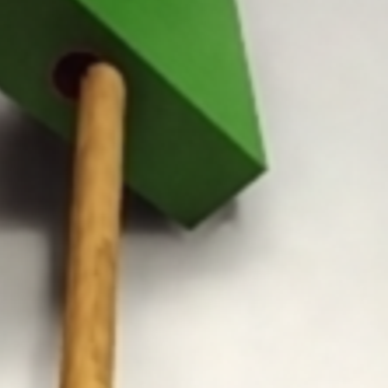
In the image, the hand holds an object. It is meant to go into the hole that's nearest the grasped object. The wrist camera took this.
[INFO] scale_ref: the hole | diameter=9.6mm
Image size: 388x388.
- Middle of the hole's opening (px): x=79, y=76
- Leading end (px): x=102, y=83
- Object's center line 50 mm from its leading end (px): x=91, y=291
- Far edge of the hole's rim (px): x=83, y=100
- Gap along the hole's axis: 1.5 mm
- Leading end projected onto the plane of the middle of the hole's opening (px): x=101, y=76
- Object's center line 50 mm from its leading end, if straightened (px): x=139, y=328

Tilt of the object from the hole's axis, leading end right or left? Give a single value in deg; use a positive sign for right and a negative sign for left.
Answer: 8

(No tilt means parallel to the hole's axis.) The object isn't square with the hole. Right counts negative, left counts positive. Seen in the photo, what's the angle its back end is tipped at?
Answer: 8°

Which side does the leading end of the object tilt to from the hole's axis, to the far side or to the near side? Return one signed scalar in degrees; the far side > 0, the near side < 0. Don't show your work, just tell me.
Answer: 11

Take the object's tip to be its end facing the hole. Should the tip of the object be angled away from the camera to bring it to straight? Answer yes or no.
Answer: no

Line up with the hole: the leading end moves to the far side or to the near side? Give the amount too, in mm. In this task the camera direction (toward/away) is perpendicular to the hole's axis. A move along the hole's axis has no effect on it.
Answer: Near side, 0.5 mm
